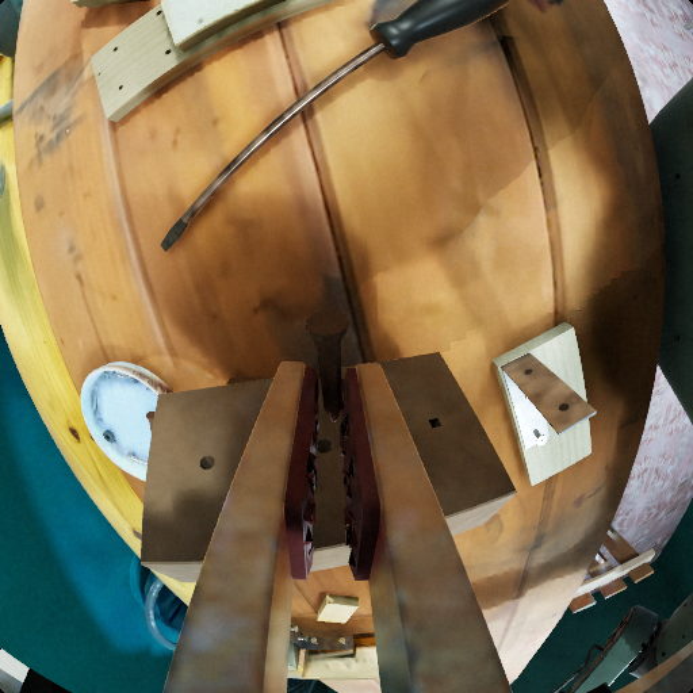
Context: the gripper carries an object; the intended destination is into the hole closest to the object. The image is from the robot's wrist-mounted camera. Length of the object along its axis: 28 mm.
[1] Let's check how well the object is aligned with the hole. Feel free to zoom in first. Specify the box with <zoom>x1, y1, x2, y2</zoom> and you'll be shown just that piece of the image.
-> <zoom>220, 310, 440, 530</zoom>
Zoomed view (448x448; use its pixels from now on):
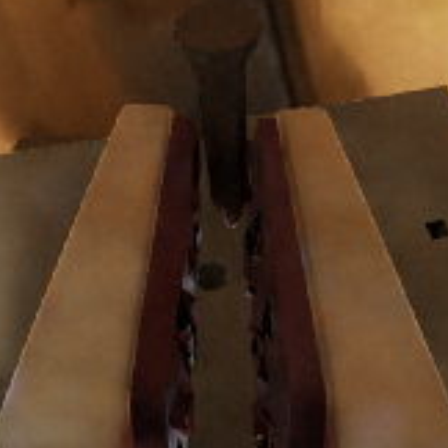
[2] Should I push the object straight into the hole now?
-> No. Swing the object's tail end 5° toward the viewer, pivoting on its leading end. Shift the object 3 mm to the left and 8 mm away from the viewer. Then guide it straight in.
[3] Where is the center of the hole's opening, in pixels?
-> [211, 276]
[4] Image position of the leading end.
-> [230, 224]
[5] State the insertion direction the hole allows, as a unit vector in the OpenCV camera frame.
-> [-0.01, 0.74, 0.67]
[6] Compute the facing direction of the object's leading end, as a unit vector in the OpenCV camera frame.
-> [0.02, 0.80, 0.61]
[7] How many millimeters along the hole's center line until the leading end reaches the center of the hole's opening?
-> 24 mm
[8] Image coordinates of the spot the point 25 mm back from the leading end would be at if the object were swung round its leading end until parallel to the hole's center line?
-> [226, 63]
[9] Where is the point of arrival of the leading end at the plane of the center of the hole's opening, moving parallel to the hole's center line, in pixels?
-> [234, 319]
